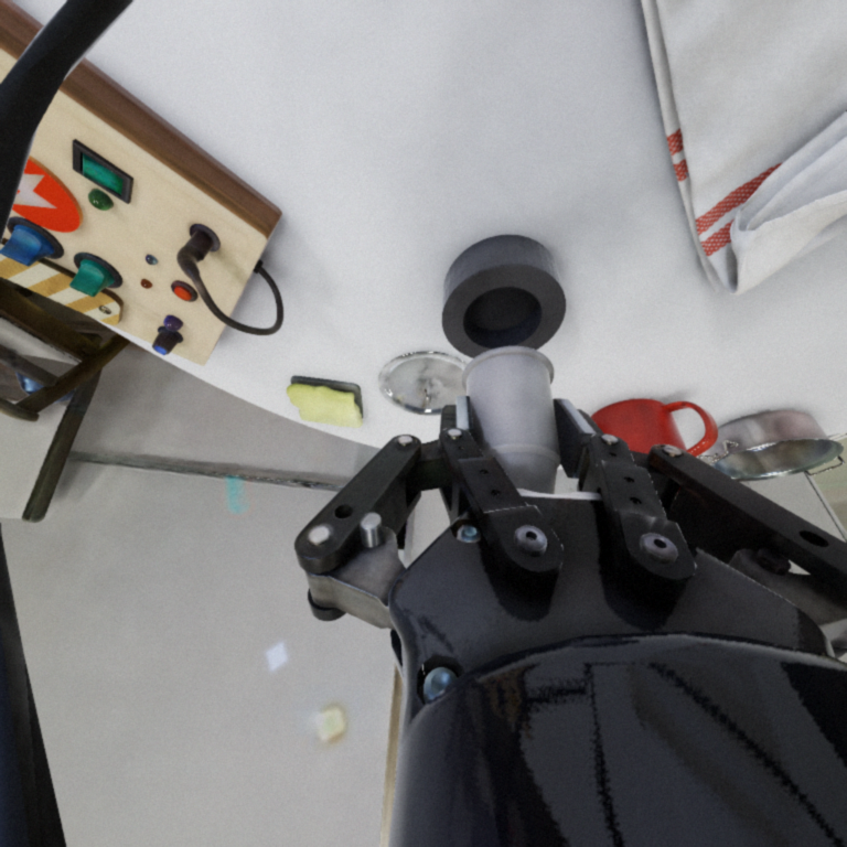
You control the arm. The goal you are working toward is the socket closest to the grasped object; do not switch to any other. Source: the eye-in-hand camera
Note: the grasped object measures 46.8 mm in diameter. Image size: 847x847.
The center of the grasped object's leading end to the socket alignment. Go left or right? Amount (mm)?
Right, 0.4 mm
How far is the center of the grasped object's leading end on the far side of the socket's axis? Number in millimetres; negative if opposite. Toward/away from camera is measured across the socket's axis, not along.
-13.0
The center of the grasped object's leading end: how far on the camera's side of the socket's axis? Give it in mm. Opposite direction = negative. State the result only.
13.0
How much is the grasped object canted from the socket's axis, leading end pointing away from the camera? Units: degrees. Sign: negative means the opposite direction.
-1
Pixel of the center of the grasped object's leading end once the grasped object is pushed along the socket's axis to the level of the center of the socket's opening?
[499, 304]
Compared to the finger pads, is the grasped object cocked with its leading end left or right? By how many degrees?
0°
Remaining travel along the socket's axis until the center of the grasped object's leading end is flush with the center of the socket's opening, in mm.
57.7 mm
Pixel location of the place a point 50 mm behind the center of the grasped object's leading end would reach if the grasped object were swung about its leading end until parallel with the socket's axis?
[514, 462]
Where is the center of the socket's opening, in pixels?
[501, 320]
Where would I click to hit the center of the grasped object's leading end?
[506, 376]
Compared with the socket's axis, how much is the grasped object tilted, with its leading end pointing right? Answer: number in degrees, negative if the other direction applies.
0
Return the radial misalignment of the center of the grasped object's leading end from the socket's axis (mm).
13.0 mm
